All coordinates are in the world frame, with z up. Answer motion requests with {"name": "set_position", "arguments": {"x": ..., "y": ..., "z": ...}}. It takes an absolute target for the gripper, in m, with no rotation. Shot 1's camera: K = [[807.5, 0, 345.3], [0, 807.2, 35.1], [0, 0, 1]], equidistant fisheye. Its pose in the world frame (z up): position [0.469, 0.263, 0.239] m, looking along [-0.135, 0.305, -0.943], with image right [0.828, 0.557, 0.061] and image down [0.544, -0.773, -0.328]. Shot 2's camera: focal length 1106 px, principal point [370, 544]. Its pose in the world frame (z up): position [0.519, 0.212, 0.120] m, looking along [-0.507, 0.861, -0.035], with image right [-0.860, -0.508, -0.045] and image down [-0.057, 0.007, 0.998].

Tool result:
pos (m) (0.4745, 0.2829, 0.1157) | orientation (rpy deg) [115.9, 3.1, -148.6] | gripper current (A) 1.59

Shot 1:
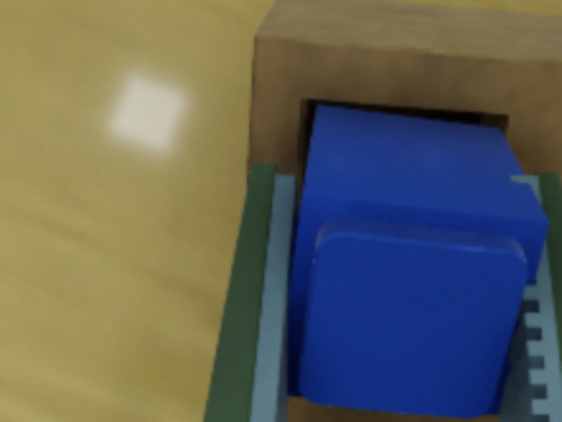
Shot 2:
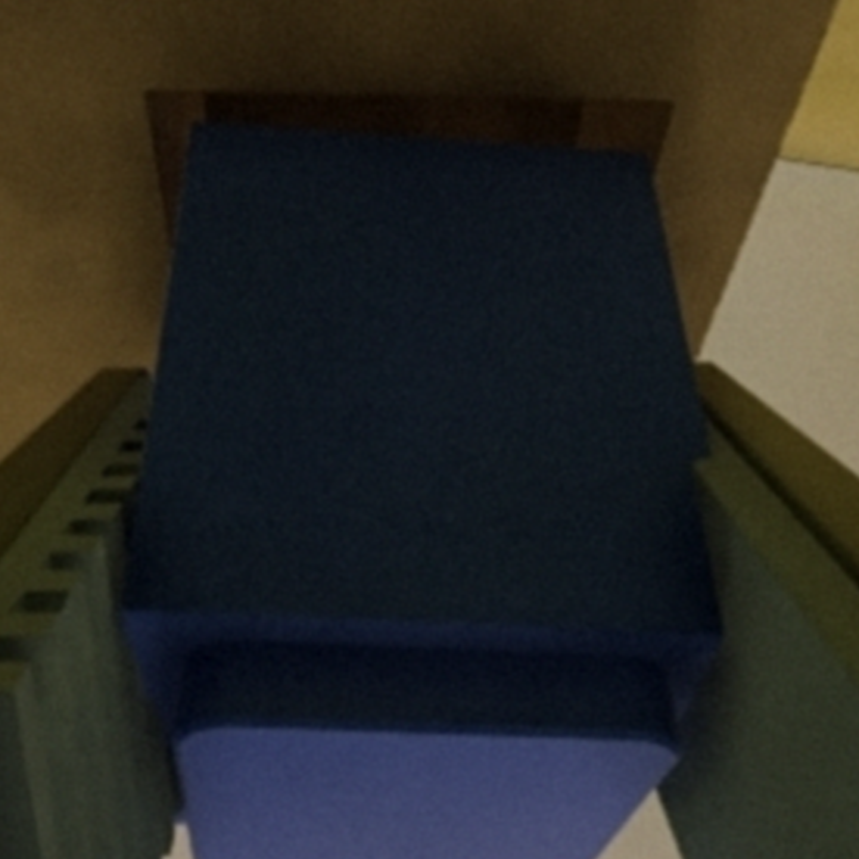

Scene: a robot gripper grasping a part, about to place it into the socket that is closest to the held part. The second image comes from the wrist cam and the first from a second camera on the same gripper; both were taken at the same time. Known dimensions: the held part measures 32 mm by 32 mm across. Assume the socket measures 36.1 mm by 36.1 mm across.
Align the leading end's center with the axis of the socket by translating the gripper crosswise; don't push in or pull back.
{"name": "set_position", "arguments": {"x": 0.4748, "y": 0.2825, "z": 0.1154}}
